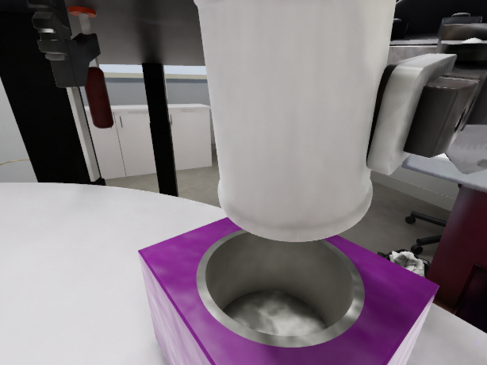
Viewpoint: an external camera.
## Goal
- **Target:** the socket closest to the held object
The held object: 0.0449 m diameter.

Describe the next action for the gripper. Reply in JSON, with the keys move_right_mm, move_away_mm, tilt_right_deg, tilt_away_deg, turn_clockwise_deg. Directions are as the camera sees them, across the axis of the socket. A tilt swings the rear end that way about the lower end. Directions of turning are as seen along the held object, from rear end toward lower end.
{"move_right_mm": -2.3, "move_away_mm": -3.6, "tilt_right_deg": 5, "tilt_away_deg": 15, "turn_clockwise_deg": 0}
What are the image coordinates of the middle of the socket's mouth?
(277, 268)
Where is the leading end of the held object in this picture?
(291, 189)
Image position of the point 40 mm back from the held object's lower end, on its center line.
(288, 40)
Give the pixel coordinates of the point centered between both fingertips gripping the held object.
(289, 117)
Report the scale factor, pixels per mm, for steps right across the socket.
2.9
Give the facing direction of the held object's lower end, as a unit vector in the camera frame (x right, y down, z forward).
[0.13, 0.79, 0.60]
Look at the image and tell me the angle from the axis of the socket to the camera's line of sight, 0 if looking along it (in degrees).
49 degrees
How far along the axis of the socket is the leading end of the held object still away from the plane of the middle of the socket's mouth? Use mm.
28.6 mm
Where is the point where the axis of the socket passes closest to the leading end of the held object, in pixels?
(283, 193)
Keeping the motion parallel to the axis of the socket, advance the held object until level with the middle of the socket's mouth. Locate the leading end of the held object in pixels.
(284, 262)
